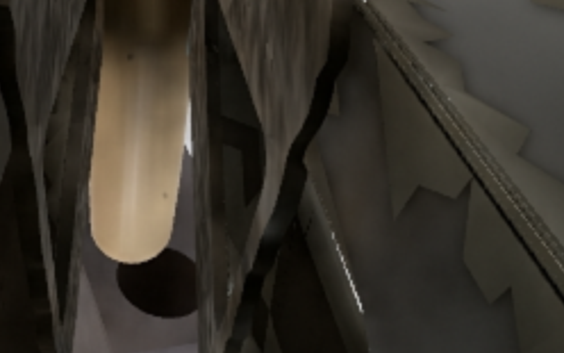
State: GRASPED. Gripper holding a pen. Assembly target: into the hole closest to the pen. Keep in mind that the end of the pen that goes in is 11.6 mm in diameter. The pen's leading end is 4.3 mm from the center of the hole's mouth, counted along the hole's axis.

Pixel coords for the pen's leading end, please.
(129, 249)

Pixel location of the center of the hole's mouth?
(162, 280)

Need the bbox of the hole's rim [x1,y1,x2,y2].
[116, 245, 206, 318]

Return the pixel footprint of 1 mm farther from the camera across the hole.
5.6

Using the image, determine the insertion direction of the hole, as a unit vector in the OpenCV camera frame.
[-0.22, 0.74, 0.63]

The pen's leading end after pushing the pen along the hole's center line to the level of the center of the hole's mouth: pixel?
(123, 270)

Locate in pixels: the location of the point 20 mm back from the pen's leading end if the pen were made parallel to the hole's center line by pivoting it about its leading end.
(165, 132)

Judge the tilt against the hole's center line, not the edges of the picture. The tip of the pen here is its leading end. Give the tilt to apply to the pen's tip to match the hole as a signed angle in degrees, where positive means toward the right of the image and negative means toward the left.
-10°

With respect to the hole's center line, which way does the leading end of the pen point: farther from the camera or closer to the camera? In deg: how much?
3° closer

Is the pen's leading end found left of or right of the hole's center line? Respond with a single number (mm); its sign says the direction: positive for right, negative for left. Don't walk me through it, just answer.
-5.3

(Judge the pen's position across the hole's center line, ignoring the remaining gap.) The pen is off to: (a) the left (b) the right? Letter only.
a
